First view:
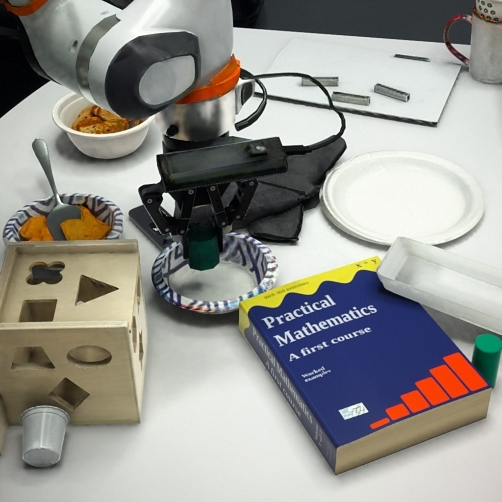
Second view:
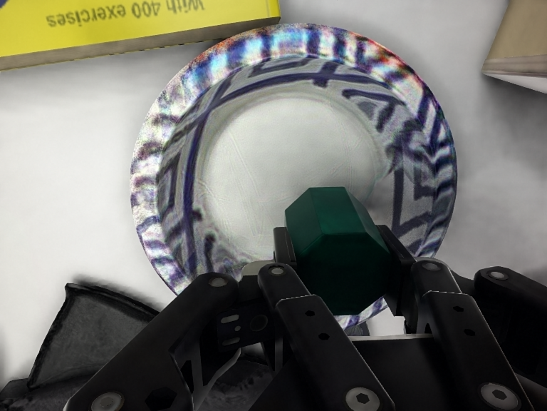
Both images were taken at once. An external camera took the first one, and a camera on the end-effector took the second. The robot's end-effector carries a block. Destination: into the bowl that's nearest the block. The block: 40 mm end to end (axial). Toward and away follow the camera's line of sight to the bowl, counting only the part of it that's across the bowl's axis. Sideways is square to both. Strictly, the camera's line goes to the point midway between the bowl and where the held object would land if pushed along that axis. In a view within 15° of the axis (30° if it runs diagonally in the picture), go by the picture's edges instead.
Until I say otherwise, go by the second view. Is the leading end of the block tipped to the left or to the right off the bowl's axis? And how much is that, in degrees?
4° right
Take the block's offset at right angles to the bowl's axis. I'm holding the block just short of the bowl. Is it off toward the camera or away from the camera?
It's off away from the camera.
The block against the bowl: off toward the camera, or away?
away
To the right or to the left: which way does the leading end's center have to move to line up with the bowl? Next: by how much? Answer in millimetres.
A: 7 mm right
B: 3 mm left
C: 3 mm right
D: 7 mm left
D
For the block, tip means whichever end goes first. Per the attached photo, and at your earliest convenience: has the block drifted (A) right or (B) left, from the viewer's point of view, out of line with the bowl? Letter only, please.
A
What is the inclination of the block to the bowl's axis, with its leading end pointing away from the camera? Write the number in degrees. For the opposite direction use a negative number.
-8
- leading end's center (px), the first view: (203, 262)
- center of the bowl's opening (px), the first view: (214, 266)
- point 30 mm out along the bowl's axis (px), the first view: (213, 247)
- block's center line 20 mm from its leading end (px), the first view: (202, 248)
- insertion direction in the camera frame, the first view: [0.02, 0.78, 0.62]
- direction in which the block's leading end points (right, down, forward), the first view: [0.06, 0.86, 0.50]
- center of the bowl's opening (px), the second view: (298, 205)
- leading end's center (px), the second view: (324, 223)
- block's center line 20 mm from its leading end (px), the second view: (332, 247)
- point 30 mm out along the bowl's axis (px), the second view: (307, 229)
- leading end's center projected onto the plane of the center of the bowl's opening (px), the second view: (322, 220)
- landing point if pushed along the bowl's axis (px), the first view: (203, 264)
